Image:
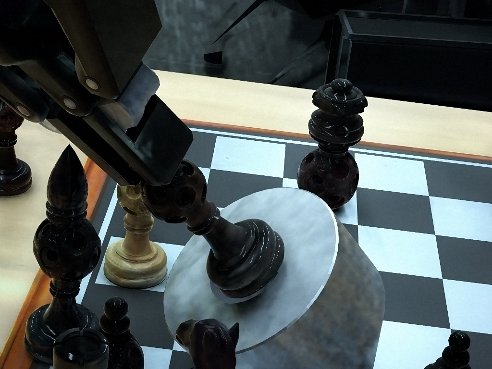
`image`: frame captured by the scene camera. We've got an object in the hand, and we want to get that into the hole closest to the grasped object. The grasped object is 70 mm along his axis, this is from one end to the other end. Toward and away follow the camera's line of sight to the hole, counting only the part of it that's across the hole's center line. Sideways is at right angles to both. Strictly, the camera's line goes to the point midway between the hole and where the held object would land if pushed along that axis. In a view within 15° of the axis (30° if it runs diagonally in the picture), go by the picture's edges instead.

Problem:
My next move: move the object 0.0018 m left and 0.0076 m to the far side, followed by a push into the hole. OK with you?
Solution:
No. Swing the object's rear end 3 deg right and 5 deg to the near side, pivoting on its leading end. Then make that move, and guide it straight in.
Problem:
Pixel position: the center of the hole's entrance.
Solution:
x=246, y=266
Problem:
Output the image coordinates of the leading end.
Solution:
x=252, y=265
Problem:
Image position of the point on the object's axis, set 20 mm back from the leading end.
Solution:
x=218, y=232
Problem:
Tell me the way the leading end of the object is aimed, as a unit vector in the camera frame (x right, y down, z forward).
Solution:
[0.59, 0.61, 0.54]
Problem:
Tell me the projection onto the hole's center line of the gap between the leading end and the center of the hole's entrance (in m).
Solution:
0.0053
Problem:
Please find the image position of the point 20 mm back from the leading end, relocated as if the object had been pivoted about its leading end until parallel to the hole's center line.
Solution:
x=222, y=232
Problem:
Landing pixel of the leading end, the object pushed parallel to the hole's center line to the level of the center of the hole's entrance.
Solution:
x=259, y=273
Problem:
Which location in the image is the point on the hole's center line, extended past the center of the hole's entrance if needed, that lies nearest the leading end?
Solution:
x=239, y=258
